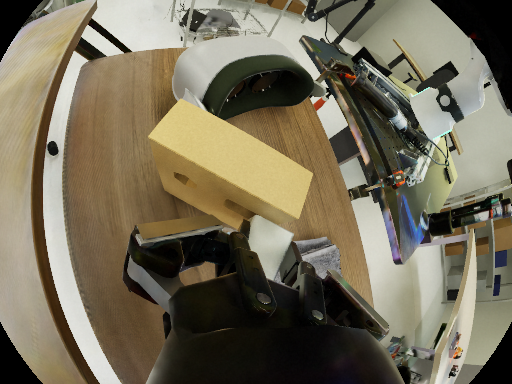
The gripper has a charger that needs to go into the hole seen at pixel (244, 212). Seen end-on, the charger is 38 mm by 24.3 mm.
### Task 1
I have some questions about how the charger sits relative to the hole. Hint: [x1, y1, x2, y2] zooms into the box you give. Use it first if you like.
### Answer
[190, 150, 350, 310]
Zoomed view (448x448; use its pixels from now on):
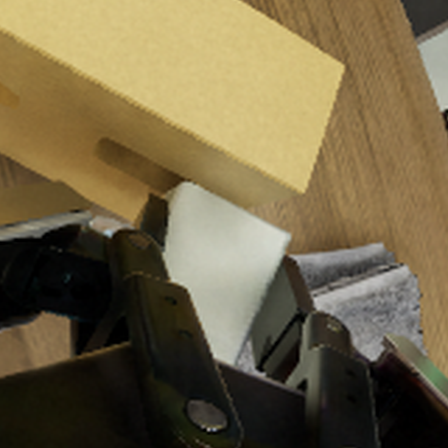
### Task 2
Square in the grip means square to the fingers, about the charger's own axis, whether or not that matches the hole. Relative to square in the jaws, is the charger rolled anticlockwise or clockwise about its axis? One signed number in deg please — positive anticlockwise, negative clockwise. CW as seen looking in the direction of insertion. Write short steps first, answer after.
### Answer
Across its leading end, its midline runs from [175, 182] to [277, 235]
Square in the fingers, that would run from [173, 183] to [281, 234]
So it's rolled about 7° clockwise
Answer: -7
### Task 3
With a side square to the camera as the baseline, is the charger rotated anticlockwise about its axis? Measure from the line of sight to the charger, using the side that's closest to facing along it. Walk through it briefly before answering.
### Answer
Across its leading end, its midline runs from [175, 182] to [277, 235]
Square to the camera, that would run from [172, 186] to [284, 232]
So it's rolled about 20° clockwise
Answer: No
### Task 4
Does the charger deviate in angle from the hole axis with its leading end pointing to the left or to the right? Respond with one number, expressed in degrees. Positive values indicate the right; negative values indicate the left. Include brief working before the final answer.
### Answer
Leading end at [228, 209]
20 mm back along its center line: [203, 268]
If it were straight, that would be at [204, 269]
The difference has a component of 0.8 px to the left
At about 3.32 px/mm, that's 0.8 / 3.32 = 0.2 mm
Its rear end leans asin(0.2 / 20) = 1° that way, so its leading end points to the right
Answer: 1
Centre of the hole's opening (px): [152, 175]
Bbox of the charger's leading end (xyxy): [170, 177, 292, 236]
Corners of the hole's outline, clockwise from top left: [104, 135], [224, 198], [193, 208], [87, 154]
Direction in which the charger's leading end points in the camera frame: [0.39, -0.84, 0.37]
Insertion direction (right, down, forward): [0.38, -0.84, 0.39]
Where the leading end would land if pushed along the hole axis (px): [228, 209]
